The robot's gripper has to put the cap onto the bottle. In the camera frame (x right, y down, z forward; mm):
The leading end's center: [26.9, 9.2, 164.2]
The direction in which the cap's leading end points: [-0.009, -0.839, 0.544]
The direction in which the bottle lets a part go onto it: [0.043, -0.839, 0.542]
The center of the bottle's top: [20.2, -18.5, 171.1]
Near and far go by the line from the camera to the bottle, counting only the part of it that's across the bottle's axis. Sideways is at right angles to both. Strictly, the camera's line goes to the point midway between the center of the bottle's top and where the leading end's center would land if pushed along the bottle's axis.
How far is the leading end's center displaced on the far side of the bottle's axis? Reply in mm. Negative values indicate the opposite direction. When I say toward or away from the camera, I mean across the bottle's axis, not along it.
+10.2
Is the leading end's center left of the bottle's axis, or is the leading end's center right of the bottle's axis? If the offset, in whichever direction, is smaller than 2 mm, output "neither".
right
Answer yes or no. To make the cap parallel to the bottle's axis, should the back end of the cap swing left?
yes
